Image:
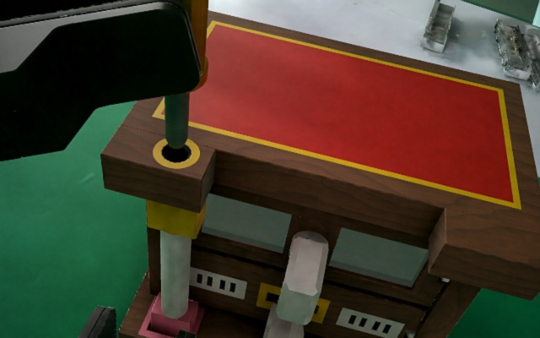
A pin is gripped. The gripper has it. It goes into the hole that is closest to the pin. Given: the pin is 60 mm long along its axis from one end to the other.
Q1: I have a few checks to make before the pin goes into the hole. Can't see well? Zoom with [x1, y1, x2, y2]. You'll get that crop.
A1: [130, 60, 260, 190]
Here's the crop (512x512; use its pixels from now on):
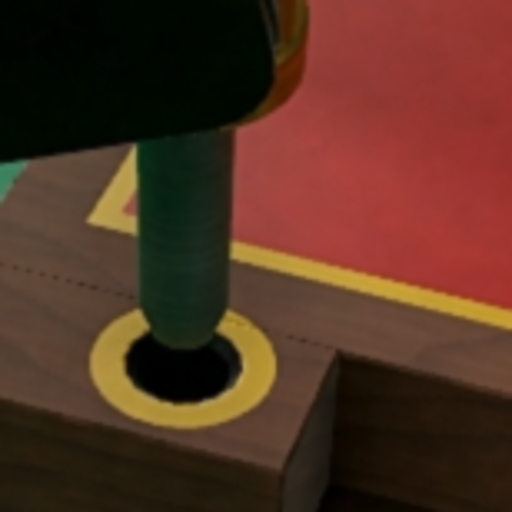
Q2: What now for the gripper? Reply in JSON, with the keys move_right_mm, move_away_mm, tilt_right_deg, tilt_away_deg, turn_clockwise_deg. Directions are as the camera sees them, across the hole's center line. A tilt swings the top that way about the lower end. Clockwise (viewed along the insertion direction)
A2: {"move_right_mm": 0.1, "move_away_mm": 3.8, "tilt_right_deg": 0, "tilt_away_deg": 5, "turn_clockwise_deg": 0}
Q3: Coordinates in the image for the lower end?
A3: (183, 329)
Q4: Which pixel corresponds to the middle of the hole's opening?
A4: (183, 362)
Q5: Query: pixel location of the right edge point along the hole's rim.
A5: (235, 364)
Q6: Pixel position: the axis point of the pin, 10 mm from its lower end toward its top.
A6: (184, 224)
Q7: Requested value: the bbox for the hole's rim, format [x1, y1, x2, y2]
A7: [131, 328, 235, 398]
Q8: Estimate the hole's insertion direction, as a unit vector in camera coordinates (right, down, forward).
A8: [-0.13, 0.71, 0.69]
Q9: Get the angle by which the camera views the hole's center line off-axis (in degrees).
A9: 46.8
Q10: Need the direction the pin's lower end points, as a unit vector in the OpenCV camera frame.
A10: [-0.14, 0.64, 0.76]
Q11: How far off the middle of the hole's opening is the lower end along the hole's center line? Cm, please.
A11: 0.66 cm
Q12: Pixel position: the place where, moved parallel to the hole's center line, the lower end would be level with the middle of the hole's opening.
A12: (182, 399)
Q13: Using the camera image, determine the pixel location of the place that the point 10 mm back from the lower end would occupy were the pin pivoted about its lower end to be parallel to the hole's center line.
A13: (185, 215)
